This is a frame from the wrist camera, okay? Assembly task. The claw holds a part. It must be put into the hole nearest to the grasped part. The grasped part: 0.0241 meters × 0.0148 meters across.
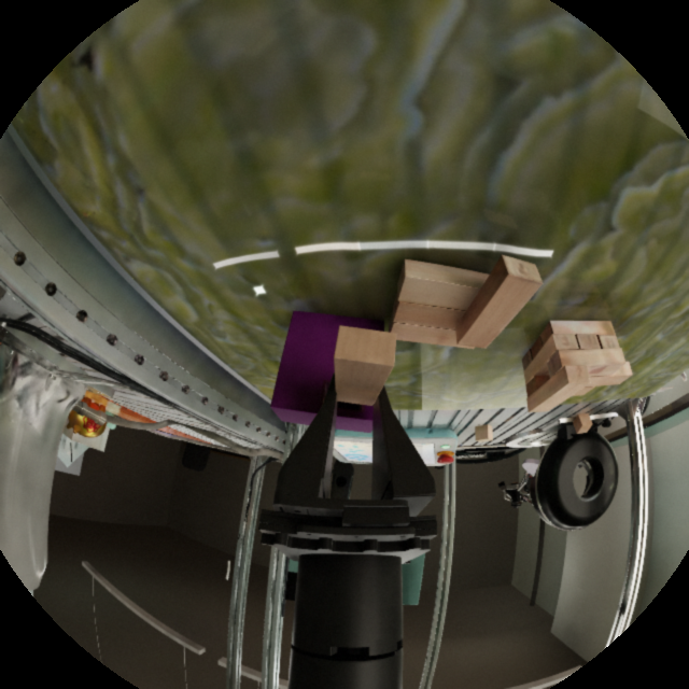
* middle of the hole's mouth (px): (343, 396)
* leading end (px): (355, 392)
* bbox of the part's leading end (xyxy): [335, 379, 375, 406]
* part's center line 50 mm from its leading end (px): (361, 366)
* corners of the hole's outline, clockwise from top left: (326, 382), (363, 386), (361, 410), (322, 405)
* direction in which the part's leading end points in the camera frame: [-0.02, 0.42, 0.91]
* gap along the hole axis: 12.9 mm
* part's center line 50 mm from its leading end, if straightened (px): (362, 359)

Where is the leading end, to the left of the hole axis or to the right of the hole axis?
right

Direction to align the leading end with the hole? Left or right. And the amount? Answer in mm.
left, 8.0 mm

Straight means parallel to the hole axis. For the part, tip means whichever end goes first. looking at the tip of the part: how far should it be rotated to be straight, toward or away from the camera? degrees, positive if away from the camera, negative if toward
-4°

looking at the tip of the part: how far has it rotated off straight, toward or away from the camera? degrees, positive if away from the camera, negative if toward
+4°

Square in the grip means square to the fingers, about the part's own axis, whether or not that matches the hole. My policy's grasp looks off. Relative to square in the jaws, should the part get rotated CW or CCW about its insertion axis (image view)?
CCW

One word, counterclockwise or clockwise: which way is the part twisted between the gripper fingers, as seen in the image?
clockwise

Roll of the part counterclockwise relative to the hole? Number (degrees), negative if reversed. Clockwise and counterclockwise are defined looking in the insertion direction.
-2

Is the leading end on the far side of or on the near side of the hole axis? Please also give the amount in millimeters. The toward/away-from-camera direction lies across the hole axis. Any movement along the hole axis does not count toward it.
near side, 0.7 mm
